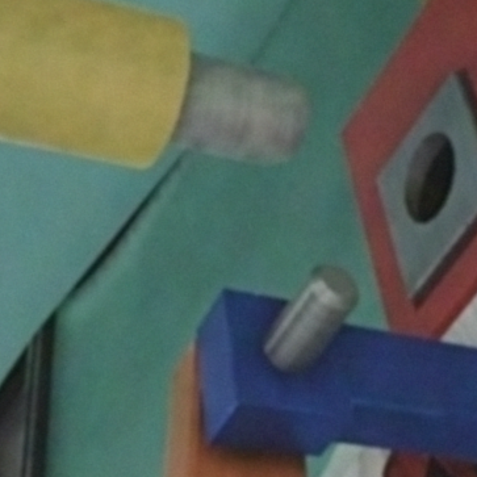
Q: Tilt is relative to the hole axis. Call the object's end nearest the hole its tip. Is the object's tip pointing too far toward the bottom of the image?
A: No

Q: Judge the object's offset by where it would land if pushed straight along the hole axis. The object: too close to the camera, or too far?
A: Too far

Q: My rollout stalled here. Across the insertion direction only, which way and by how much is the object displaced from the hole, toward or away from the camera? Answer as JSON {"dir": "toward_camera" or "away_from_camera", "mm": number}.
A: {"dir": "away_from_camera", "mm": 5}

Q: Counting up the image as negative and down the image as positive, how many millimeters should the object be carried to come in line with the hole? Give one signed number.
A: +3 mm

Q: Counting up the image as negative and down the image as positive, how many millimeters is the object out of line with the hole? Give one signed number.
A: -3 mm

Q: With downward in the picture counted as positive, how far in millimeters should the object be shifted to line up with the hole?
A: +3 mm
